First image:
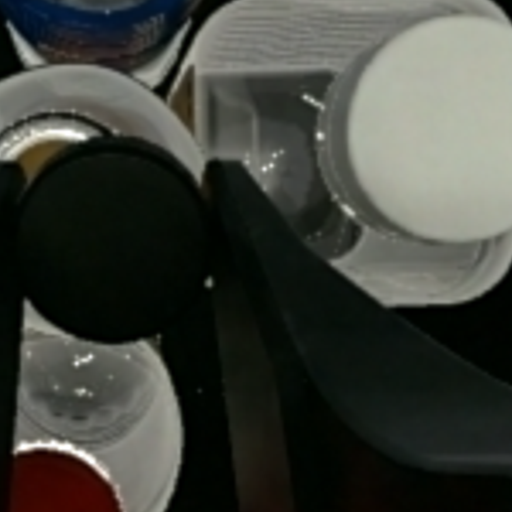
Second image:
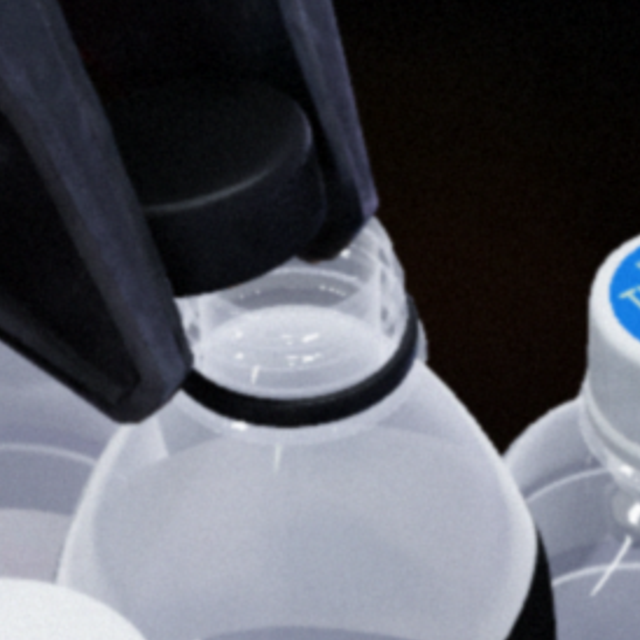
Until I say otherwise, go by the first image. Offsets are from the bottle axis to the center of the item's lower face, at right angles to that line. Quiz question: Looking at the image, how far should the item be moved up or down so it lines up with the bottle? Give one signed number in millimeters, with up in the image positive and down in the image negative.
+4.8 mm

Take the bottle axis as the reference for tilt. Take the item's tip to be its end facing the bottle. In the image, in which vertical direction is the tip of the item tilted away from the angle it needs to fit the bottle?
Up

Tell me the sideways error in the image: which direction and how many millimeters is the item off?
Right, 10.2 mm

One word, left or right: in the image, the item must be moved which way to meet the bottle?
left
